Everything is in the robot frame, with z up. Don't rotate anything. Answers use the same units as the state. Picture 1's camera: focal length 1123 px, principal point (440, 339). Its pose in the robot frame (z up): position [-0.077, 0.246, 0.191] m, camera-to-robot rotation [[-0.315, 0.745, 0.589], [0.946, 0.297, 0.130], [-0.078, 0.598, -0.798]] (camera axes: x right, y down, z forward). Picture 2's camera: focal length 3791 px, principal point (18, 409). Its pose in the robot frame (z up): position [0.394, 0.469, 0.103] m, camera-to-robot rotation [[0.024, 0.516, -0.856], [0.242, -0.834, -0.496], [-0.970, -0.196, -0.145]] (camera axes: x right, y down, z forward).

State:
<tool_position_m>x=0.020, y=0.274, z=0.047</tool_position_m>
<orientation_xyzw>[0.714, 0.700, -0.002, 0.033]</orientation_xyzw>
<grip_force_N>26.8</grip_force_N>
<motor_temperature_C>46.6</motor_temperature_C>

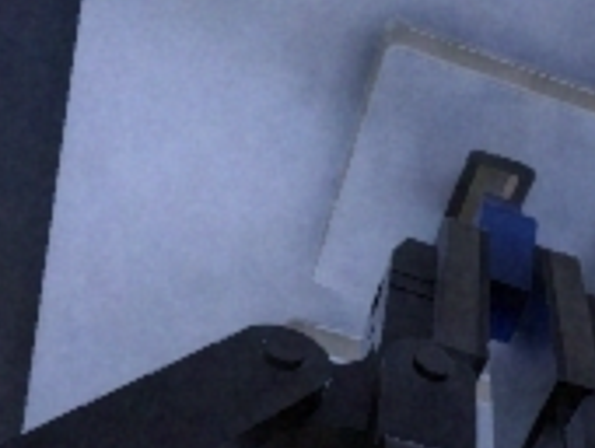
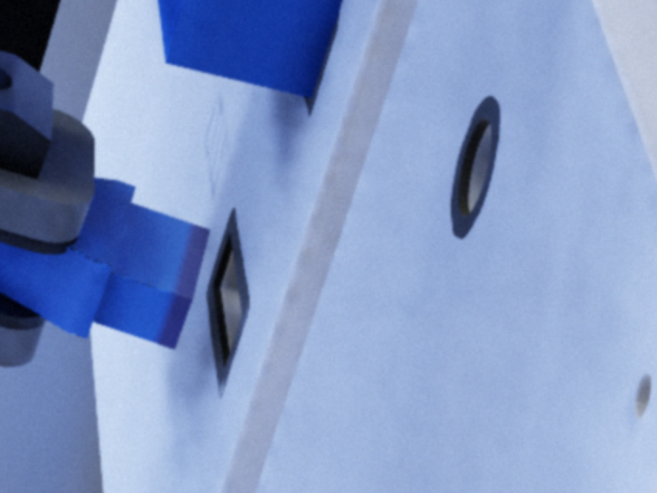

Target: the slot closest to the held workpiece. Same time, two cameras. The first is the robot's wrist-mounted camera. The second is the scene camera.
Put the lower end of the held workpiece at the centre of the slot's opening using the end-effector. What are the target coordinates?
x=0.018, y=0.272, z=0.042
